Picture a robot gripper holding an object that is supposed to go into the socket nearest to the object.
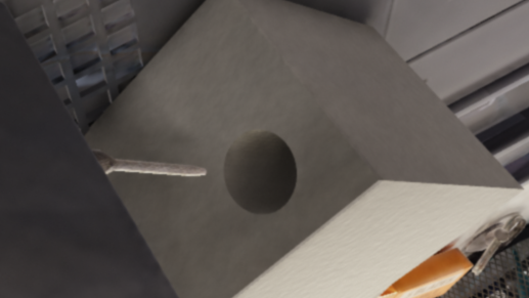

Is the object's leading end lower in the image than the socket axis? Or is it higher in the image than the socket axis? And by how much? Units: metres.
0.0006 m lower
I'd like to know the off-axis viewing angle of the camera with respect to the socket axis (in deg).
33
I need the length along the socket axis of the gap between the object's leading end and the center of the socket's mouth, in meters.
0.0214
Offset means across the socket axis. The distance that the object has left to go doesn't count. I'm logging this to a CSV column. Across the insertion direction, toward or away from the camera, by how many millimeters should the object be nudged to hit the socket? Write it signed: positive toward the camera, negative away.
-4.7
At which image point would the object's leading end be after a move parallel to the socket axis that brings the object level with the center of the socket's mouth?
[283, 176]
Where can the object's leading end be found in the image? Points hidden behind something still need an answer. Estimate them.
[205, 171]
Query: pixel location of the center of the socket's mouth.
[258, 171]
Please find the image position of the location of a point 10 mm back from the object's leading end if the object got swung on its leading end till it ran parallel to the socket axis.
[162, 169]
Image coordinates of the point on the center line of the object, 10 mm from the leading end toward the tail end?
[156, 167]
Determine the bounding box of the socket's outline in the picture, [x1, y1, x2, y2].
[223, 129, 296, 214]
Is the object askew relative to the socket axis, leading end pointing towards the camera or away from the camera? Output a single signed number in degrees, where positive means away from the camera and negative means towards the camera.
-7
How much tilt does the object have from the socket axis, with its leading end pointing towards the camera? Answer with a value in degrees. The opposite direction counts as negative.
7
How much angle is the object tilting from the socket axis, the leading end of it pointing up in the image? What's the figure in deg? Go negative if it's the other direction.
-1
